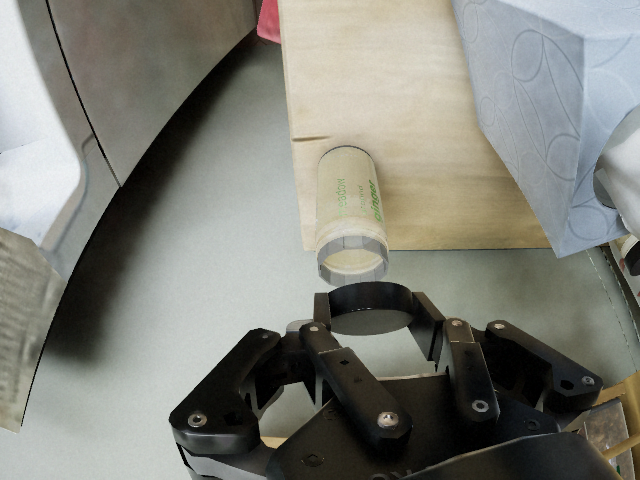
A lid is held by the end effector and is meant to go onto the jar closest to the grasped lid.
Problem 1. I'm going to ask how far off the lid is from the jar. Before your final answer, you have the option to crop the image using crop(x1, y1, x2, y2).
crop(300, 190, 460, 350)
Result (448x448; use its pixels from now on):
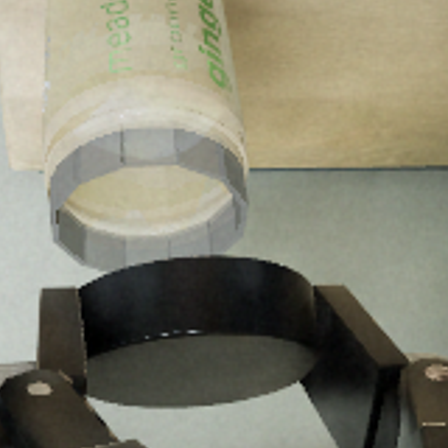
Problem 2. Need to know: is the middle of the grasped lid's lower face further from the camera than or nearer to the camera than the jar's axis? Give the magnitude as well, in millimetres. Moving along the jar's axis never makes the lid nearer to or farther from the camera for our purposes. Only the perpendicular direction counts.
2.3 mm nearer
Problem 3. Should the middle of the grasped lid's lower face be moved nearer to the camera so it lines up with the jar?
No
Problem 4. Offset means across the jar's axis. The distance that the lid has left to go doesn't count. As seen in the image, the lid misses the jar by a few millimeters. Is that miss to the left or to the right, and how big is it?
To the right, 7.1 mm
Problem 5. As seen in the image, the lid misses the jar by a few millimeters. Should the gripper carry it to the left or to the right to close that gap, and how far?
To the left, 7.1 mm
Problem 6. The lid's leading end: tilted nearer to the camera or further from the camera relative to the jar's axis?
Nearer
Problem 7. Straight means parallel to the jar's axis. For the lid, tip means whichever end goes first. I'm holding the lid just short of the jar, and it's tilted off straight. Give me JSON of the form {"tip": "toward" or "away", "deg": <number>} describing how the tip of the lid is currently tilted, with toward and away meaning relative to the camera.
{"tip": "toward", "deg": 9}
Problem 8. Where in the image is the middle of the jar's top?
(149, 224)
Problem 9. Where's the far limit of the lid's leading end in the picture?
(189, 347)
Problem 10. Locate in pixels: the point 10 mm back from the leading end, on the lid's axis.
(192, 355)
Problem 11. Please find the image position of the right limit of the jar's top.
(249, 217)
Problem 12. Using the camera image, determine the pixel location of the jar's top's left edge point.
(49, 231)
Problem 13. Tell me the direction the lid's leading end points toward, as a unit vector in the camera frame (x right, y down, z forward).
[0.00, -0.85, 0.53]
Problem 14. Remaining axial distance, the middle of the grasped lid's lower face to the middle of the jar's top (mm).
22.2 mm
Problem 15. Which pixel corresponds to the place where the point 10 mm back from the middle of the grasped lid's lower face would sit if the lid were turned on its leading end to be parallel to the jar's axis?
(192, 352)
